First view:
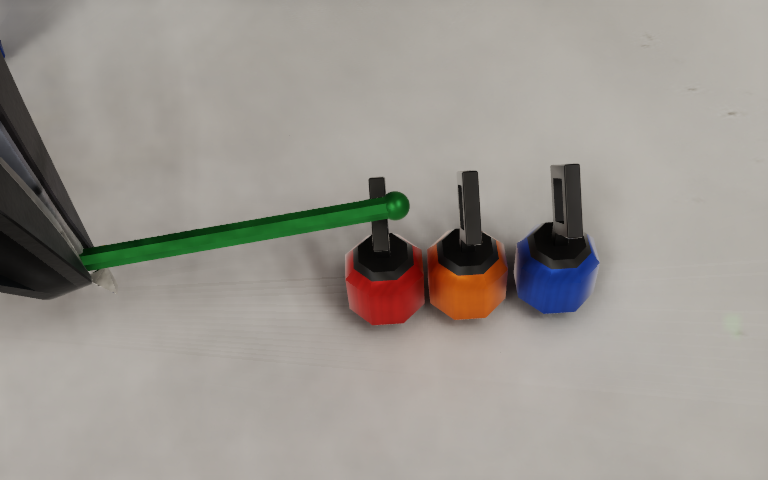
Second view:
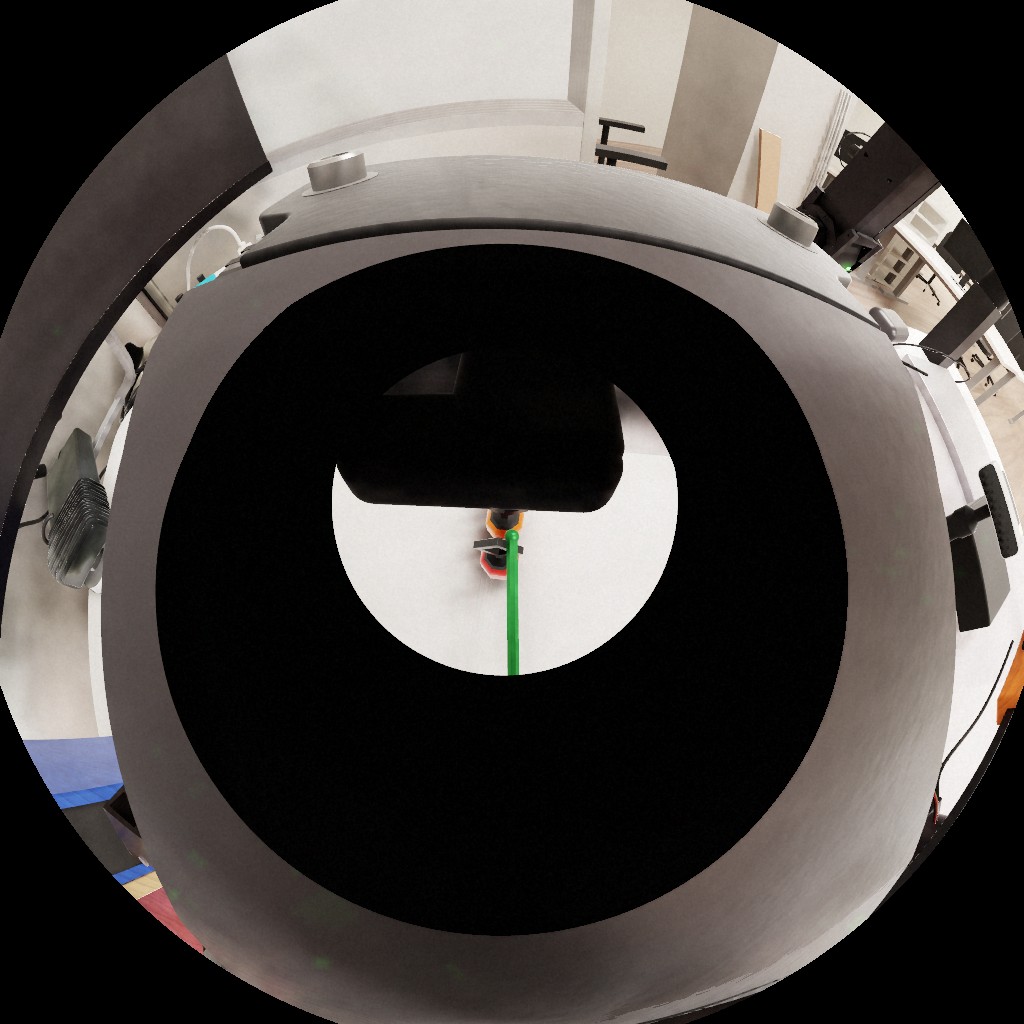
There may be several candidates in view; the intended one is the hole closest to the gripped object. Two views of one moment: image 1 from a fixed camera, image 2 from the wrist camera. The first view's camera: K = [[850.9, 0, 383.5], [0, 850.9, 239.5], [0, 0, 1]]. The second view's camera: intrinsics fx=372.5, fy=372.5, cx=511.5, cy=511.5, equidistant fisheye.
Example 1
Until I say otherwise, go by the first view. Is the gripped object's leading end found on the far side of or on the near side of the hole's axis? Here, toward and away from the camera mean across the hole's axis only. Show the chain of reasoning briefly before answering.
The first view: leading end at [409, 203], hole at [461, 207]
The second view: leading end at [511, 529], hole at [503, 508]
Let g be the gap along the axis, d the offset away from the first view's camera, and s the offset downward in the first view
s ≈ -1.4 mm
In the first view it looks 9.3 mm out along the axis: 1.0 g + 0.08 d = 9.3
In the second view it looks 3.9 mm across the axis (right is positive): -0.62 d + 0.78 s = 3.9
Solving: g = 9.9 mm, d = -8.1 mm
Answer: Near side
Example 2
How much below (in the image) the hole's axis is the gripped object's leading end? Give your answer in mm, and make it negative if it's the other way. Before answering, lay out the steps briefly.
Leading end at [409, 203], hole at [461, 207]
Gap along the axis ≈ 10.0 mm
Pushed straight in, it lands at [464, 199]
Its miss has a component of 7.3 px toward the top of the picture
Scale that way ≈ 5.35 px/mm
Offset = 7.3 / 5.35 = 1.4 mm
Answer: -1.4
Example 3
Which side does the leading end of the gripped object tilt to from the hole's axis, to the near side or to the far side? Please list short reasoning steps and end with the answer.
If it were straight, the gripped object would be seen about 89° from end-on
It's seen about 84° from end-on
Its rear end leans 89 - 84 = 5° to the near side, so its leading end points to the far side
Answer: Far side
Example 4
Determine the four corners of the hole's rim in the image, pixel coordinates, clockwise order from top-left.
[458, 184], [461, 185], [464, 230], [460, 227]
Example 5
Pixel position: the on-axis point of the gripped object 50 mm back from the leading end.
[135, 251]
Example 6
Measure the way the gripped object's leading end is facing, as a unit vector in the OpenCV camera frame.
[0.98, -0.17, 0.07]
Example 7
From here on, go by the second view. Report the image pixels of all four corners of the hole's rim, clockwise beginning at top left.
[488, 506], [503, 503], [519, 510], [504, 513]
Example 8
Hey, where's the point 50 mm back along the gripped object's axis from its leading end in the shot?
[513, 669]
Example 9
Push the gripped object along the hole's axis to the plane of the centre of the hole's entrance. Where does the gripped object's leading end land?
[515, 503]
